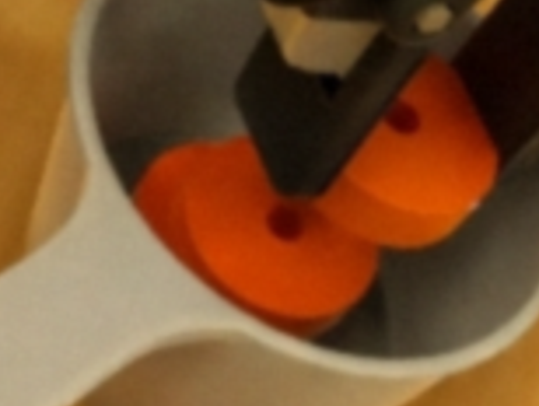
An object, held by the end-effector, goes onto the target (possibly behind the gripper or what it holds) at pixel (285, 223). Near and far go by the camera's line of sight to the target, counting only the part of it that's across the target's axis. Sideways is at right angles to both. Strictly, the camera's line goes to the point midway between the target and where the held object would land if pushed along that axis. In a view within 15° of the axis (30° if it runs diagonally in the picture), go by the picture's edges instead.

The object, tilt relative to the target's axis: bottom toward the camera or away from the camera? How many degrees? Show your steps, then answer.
Bottom at x=371, y=154
10 mm back along its center line: x=400, y=115
If it were straight, that would be at x=399, y=118
The difference has a component of 3.4 px away from the camera
At about 4.5 px/mm, that's 3.4 / 4.5 = 0.8 mm
Its rear end leans asin(0.8 / 10) = 5° that way, so its bottom points toward the camera
=> toward, 5°
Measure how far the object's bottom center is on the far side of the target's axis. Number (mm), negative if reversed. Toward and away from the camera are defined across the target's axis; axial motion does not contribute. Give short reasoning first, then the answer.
Bottom at x=371, y=154, target at x=285, y=223
Gap along the axis ≈ 22.0 mm
Pushed straight on, it lands at x=317, y=223
Its miss has a component of 19.3 px away from the camera
Scale that way ≈ 4.38 px/mm
Offset = 19.3 / 4.38 = 4.4 mm
=> 4.4
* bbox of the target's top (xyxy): [185, 134, 379, 315]
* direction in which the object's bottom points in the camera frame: [-0.47, 0.44, 0.76]
